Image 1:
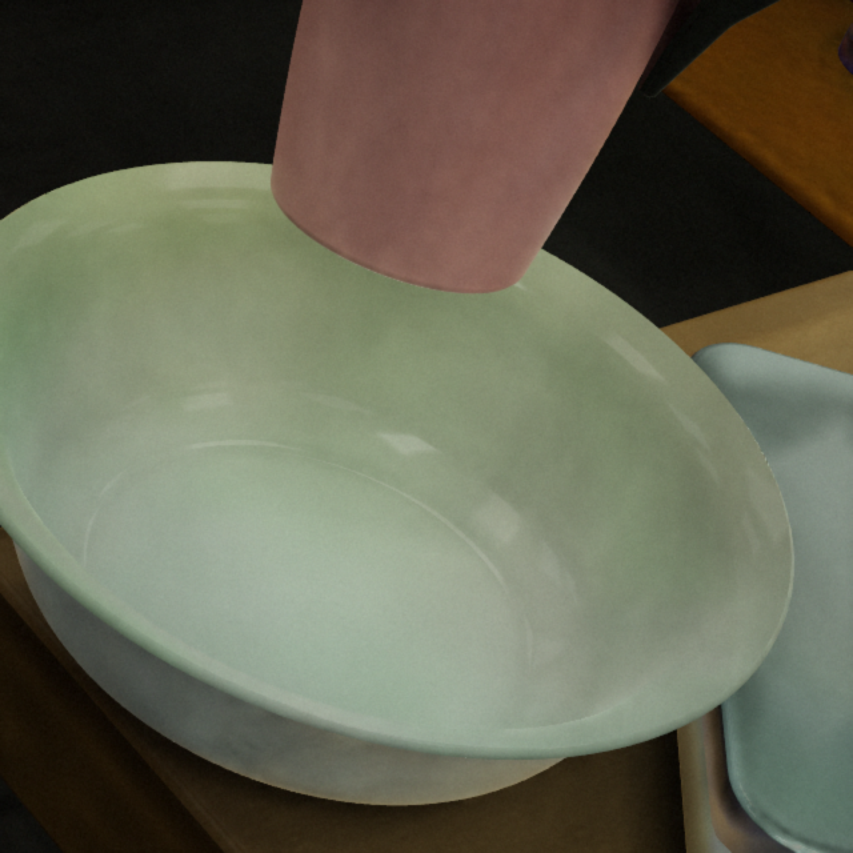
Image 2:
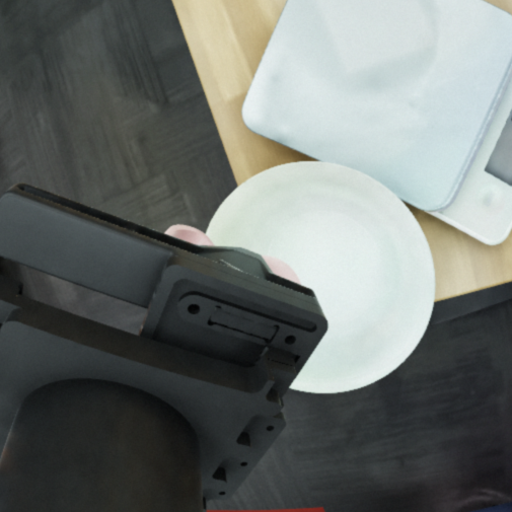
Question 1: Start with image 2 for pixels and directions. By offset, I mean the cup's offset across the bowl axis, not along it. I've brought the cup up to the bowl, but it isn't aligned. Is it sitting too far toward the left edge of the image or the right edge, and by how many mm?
The left edge, 20 mm
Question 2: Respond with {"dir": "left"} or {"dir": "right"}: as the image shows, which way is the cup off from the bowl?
{"dir": "left"}
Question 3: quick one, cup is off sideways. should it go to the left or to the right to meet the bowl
to the right
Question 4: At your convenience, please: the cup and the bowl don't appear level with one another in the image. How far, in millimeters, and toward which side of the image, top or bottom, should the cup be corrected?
Toward the bottom, 1 mm
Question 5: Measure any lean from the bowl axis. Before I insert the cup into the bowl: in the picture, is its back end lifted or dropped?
Lifted
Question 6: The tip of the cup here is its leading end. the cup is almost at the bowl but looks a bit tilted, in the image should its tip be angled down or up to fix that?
its tip should be angled up.
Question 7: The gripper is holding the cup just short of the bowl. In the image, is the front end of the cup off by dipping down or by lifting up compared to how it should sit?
down
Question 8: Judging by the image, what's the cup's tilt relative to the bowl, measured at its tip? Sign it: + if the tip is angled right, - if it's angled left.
9°
